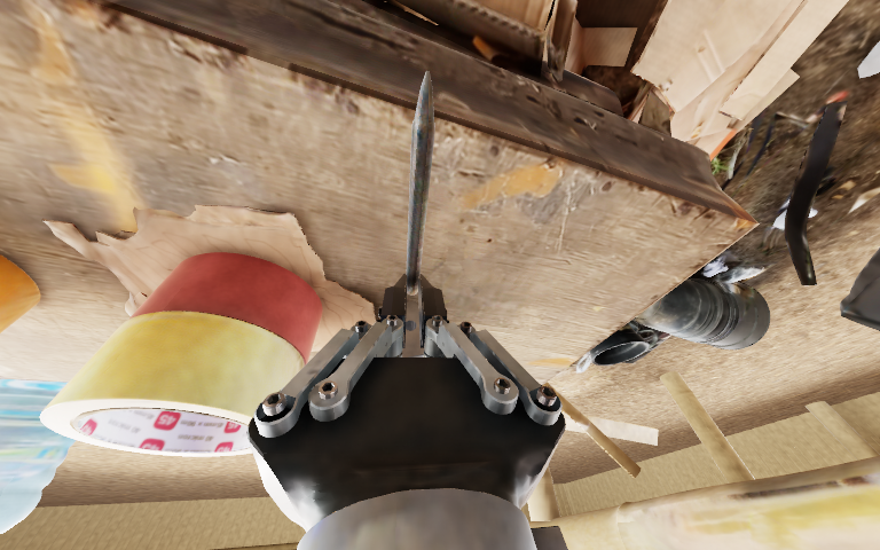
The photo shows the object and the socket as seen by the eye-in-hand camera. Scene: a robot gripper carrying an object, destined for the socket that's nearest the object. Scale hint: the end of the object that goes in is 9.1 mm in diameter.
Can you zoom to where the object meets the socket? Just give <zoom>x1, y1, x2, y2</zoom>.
<zoom>370, 240, 490, 360</zoom>
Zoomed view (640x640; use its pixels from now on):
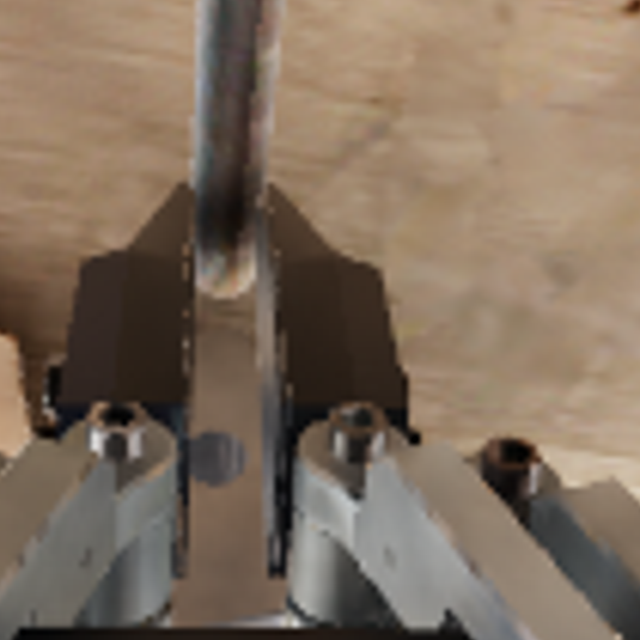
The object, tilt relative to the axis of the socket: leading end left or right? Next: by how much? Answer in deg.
0°
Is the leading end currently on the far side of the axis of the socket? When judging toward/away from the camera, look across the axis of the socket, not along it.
Yes
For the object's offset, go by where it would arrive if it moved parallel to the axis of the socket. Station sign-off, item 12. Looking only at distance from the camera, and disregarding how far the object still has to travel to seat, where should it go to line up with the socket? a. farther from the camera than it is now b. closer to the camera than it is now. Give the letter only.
b
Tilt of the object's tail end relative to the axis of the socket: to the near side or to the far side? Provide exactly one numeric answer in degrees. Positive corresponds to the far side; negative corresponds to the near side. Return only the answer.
-8
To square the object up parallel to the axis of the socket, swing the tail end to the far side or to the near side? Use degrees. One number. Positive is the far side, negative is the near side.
8
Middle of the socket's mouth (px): [214, 457]
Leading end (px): [222, 274]
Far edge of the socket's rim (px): [216, 430]
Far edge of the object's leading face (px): [224, 247]
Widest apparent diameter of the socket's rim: 66 px
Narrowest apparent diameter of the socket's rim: 55 px
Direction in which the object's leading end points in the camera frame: [-0.12, 0.61, 0.79]
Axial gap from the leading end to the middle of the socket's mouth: 35.3 mm
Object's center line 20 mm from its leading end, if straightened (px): [230, 168]
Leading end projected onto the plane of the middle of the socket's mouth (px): [209, 427]
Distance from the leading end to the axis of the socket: 5.5 mm
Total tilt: 8°
